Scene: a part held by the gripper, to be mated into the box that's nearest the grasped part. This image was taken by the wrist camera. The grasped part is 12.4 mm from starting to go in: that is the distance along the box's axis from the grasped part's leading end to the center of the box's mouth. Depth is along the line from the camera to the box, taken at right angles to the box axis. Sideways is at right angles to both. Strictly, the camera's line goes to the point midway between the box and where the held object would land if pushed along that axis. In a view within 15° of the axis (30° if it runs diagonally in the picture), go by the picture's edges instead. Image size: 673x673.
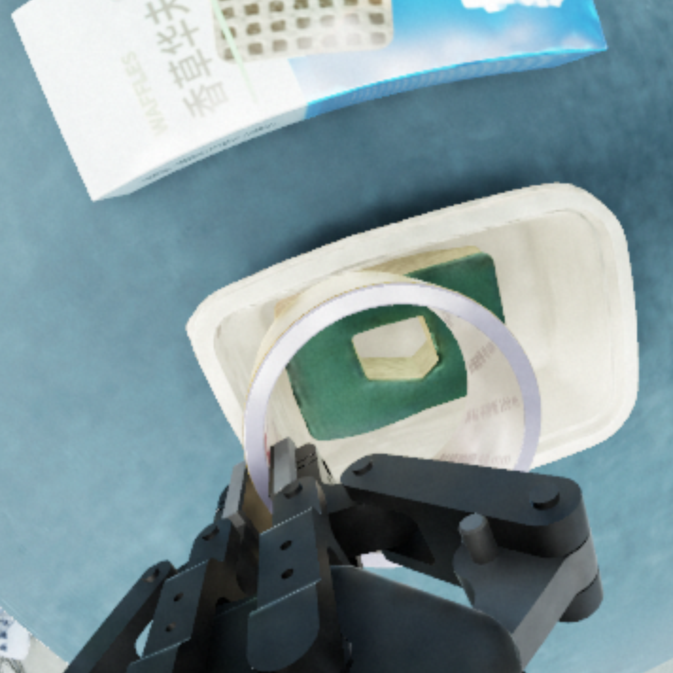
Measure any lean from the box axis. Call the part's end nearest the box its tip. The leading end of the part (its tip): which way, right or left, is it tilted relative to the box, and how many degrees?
Left, 4.8°
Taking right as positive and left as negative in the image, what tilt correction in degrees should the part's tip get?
4.8°
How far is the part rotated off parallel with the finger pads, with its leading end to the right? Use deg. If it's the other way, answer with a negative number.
-0.7
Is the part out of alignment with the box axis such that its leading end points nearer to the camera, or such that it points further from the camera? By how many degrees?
Further, 7.3°
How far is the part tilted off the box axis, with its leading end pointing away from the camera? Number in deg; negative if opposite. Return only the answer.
+7.3
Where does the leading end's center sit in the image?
[369, 389]
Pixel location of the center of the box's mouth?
[446, 373]
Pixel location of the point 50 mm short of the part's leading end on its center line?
[395, 435]
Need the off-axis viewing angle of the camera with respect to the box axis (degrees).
28.0°
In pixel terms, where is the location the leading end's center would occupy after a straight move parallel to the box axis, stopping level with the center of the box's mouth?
[365, 376]
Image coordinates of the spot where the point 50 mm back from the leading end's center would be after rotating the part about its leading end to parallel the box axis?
[392, 458]
